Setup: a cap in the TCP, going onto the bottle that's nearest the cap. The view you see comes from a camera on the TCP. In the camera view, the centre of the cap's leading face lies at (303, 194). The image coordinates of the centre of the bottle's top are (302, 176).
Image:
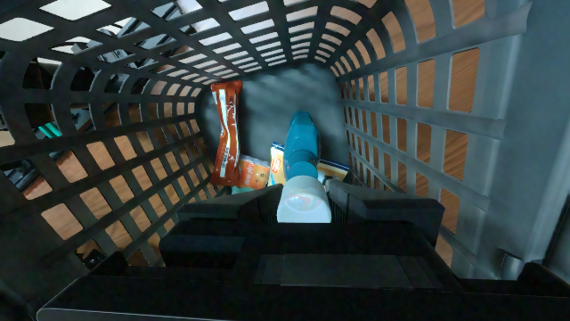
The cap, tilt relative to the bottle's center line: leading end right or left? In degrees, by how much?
Right, 0.9 deg
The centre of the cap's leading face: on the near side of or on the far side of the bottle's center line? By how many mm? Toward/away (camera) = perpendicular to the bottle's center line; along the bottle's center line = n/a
Far side, 5 mm
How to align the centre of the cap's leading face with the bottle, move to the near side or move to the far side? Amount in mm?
Near side, 5 mm
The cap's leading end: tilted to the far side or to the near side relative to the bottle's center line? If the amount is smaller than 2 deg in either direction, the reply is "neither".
neither
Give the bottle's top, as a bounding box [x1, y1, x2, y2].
[287, 162, 318, 189]
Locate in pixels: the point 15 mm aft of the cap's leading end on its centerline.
(303, 207)
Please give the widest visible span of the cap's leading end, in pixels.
45 px
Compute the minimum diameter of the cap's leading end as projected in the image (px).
38 px
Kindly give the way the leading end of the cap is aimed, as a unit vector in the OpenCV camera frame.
[0.08, -0.37, 0.93]
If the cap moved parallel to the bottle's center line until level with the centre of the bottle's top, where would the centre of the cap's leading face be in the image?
(302, 181)
